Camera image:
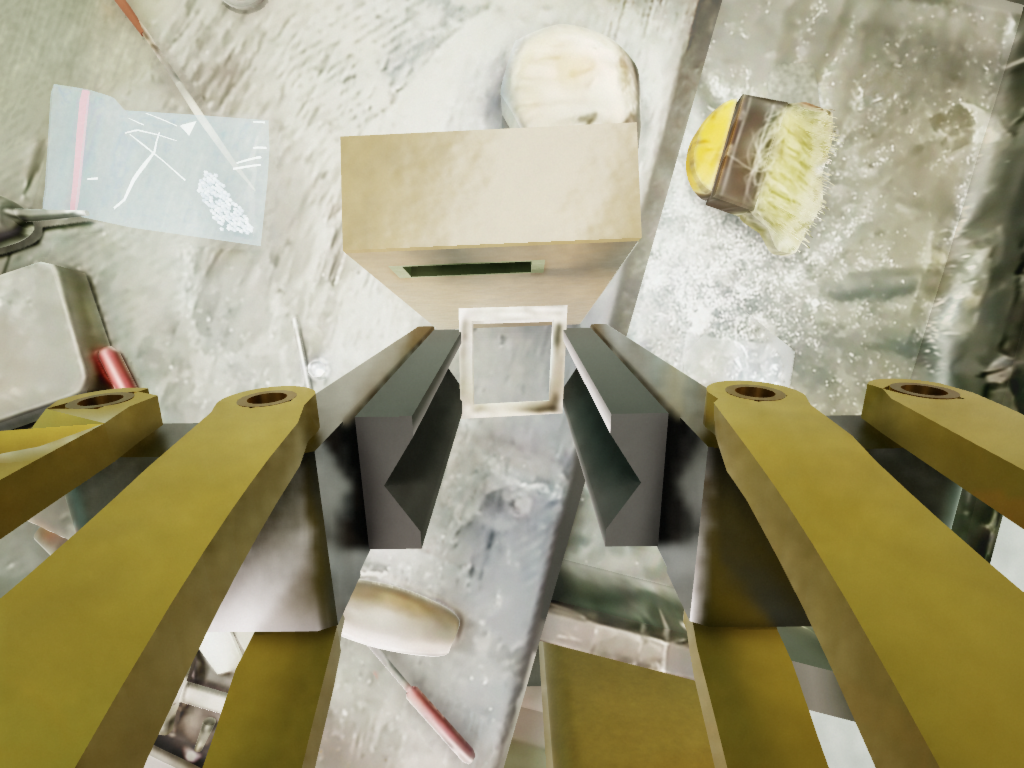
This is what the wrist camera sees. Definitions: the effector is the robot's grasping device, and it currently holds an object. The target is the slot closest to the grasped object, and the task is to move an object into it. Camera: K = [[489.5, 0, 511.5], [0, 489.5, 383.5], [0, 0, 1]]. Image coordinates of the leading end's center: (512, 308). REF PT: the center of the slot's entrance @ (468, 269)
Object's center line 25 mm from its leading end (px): (515, 403)
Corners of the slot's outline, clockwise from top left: (402, 266), (531, 261), (531, 272), (411, 276)
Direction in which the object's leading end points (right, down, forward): [-0.03, -1.00, 0.00]
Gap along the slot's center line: 10 mm
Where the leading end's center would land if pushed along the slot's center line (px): (511, 271)
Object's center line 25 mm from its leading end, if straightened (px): (516, 403)

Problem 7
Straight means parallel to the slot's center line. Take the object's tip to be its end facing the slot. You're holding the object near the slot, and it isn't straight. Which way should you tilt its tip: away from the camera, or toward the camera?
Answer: away

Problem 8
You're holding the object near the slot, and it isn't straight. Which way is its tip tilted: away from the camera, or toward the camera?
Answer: toward

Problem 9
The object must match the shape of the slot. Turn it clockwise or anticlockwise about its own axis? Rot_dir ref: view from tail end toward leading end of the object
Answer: Anticlockwise

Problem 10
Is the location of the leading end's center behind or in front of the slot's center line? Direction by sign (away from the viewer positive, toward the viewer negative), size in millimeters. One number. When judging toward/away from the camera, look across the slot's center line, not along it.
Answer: +3
